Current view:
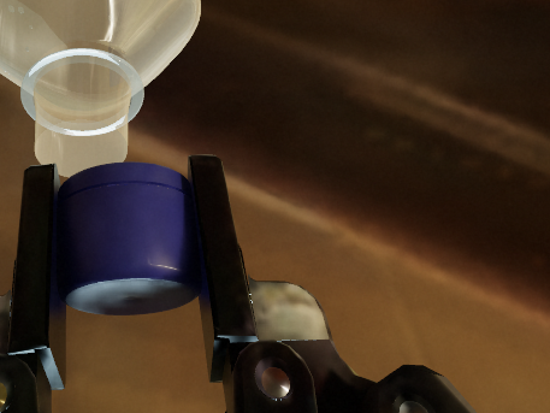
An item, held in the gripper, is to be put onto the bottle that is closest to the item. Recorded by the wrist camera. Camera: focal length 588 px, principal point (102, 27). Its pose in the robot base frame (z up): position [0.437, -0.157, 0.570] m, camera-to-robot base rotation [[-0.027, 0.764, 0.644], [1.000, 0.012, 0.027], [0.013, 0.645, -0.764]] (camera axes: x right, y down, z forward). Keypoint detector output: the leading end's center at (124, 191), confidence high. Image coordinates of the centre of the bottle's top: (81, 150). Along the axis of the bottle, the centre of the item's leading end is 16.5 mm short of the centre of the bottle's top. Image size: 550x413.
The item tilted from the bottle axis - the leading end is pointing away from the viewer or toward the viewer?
toward
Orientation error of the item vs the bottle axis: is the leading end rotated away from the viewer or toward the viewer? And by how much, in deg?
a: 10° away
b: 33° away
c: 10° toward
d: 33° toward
c
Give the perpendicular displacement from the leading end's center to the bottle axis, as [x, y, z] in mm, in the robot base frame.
[7.3, -9.5, 0.0]
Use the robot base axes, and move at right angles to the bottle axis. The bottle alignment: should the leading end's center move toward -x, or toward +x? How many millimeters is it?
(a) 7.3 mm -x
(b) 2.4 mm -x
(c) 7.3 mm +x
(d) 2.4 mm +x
c
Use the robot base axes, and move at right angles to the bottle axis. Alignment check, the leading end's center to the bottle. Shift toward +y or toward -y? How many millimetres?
9.5 mm -y
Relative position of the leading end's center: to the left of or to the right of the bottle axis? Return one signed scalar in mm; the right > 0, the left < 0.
9.8
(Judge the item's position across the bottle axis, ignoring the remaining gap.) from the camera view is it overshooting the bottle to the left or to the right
to the right
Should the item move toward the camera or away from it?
away
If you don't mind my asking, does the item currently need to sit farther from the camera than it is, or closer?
farther
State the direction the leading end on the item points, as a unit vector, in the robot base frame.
[-0.18, -0.02, -0.98]
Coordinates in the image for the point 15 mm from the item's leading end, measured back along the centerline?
(128, 262)
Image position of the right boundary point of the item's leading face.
(191, 189)
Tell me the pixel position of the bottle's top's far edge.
(82, 179)
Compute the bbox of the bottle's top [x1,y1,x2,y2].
[34, 120, 127, 178]
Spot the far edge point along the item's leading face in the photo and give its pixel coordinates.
(122, 217)
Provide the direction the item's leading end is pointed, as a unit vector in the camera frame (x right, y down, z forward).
[-0.03, -0.77, 0.64]
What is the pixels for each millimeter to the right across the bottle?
4.1
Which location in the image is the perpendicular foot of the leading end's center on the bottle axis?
(80, 210)
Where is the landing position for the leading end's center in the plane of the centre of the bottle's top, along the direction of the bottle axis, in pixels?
(121, 131)
